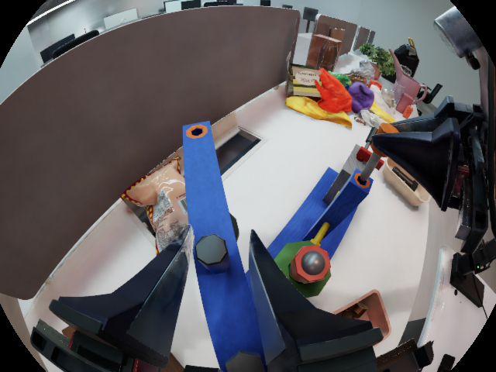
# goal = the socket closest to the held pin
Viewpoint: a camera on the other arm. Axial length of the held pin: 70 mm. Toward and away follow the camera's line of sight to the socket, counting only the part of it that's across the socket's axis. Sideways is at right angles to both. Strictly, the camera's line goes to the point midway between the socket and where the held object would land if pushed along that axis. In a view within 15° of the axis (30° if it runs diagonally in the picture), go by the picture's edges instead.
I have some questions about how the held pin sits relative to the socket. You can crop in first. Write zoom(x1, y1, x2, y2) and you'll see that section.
zoom(310, 120, 410, 220)
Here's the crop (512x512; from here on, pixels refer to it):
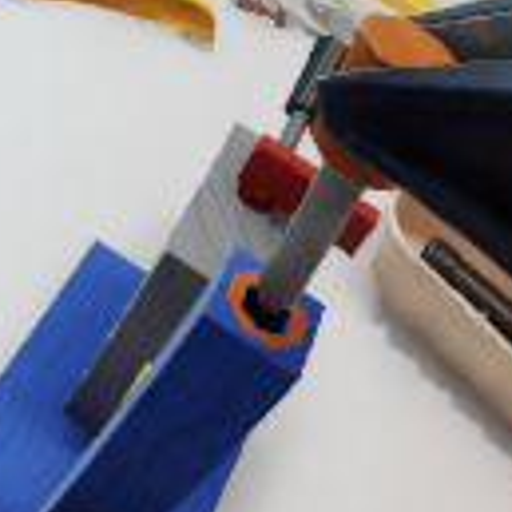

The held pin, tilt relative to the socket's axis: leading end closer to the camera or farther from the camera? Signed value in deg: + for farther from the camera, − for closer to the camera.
3.0

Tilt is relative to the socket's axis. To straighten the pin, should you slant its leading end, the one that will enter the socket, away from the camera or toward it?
toward

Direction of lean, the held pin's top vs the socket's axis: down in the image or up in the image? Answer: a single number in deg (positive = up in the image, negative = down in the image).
4.1

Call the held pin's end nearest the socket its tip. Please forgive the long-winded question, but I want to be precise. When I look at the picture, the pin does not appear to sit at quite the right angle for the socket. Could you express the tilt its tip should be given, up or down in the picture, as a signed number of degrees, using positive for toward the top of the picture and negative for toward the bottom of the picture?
+4.1°

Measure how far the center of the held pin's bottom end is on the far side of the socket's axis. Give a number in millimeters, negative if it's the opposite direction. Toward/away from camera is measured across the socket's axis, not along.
-0.5

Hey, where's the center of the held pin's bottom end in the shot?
(269, 301)

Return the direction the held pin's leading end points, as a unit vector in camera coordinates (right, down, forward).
[0.05, 0.59, 0.81]

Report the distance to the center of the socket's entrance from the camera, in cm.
22.3 cm

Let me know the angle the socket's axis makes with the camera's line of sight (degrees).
50.2 degrees

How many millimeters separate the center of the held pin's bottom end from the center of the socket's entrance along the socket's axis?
2.3 mm

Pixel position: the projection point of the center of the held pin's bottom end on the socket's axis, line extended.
(273, 302)

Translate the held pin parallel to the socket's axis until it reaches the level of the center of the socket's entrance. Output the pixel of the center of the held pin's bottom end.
(265, 307)

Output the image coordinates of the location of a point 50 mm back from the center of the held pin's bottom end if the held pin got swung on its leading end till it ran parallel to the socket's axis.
(387, 137)
